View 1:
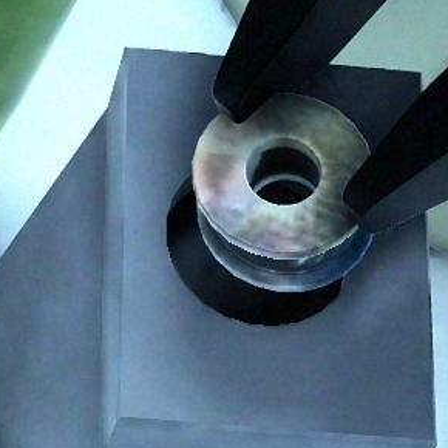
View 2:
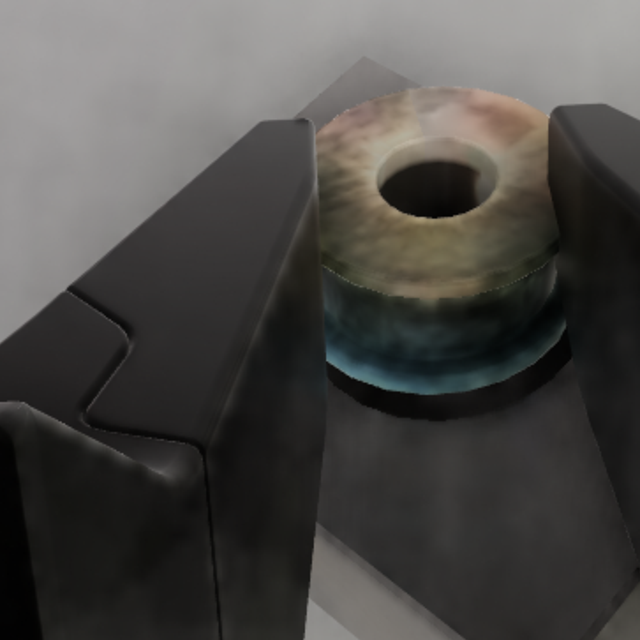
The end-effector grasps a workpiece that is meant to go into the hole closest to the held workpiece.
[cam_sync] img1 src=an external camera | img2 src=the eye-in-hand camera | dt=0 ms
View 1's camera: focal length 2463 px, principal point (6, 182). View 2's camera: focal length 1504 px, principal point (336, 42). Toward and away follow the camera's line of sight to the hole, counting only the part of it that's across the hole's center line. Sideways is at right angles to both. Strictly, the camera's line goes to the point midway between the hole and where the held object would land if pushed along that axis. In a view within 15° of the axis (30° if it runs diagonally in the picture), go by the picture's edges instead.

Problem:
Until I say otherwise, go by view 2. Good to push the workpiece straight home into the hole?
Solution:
No. Tilt the workpiece's tail end 6° left and 5° towards the camera, pivoting on its leading end. Move the workpiece 0.8 mm right and 2.7 mm away from the camera. Then push it straight in.
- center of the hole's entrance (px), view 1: (260, 238)
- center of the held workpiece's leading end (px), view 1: (285, 212)
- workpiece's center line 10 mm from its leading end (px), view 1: (290, 176)
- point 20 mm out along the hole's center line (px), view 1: (291, 167)
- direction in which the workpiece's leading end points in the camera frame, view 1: [0.04, 0.45, 0.89]
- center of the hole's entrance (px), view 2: (446, 294)
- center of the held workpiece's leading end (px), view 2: (434, 286)
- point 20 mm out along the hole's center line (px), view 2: (409, 128)
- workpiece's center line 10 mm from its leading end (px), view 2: (427, 192)
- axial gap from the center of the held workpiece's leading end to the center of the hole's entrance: 4.8 mm
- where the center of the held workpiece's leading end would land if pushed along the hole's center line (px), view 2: (442, 322)
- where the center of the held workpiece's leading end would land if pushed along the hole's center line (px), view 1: (278, 228)
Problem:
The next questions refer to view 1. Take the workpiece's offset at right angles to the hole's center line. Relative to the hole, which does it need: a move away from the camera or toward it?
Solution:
toward
